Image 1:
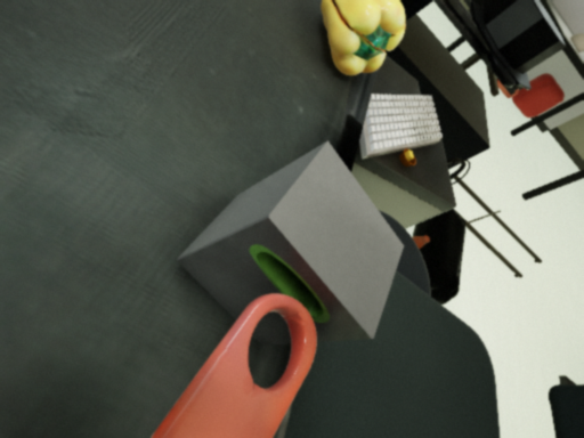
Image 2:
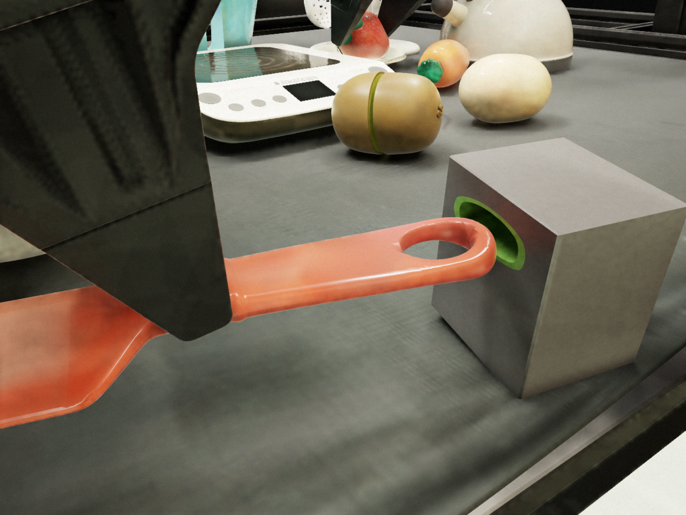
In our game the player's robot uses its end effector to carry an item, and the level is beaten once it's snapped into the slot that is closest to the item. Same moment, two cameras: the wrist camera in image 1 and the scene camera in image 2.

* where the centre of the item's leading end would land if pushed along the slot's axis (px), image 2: (498, 236)
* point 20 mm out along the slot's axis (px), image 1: (255, 345)
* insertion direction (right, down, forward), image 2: [0.92, -0.19, 0.34]
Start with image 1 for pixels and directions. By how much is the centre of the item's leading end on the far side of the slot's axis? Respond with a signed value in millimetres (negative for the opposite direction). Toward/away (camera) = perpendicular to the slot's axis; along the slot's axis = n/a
+2.2
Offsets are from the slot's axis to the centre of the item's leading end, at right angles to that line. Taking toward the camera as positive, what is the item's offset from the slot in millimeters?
-2.2 mm
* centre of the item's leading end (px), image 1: (298, 306)
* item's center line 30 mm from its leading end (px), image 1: (238, 410)
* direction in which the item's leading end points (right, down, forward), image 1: [0.45, -0.59, 0.67]
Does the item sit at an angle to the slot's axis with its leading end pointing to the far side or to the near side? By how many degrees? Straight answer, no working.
0°
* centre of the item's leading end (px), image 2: (487, 239)
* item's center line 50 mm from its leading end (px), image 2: (298, 278)
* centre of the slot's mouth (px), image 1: (290, 285)
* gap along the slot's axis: 3.3 mm
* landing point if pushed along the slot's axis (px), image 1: (303, 297)
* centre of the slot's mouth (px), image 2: (487, 229)
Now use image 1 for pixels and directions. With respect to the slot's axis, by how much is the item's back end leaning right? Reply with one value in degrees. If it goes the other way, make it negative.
-1
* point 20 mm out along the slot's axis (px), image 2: (419, 243)
